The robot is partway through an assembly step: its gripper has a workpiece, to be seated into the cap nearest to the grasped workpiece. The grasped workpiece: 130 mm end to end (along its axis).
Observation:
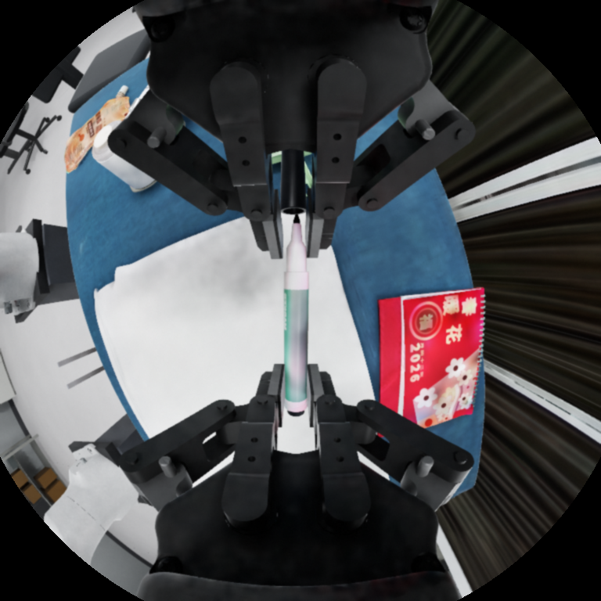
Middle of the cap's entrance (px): [293, 211]
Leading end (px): [296, 214]
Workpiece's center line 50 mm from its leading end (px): [296, 298]
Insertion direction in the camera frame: [-0.02, -1.00, -0.09]
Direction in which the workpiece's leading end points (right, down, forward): [0.01, -0.99, -0.14]
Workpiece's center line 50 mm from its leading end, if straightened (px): [298, 299]
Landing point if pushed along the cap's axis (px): [296, 211]
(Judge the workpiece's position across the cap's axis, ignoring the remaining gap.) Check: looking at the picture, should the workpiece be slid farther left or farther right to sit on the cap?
Farther left
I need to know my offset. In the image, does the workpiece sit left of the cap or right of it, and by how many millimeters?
Right of it, 1.8 mm
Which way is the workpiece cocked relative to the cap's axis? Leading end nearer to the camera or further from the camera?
Nearer
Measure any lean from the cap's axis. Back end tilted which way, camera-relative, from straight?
Away from the camera.
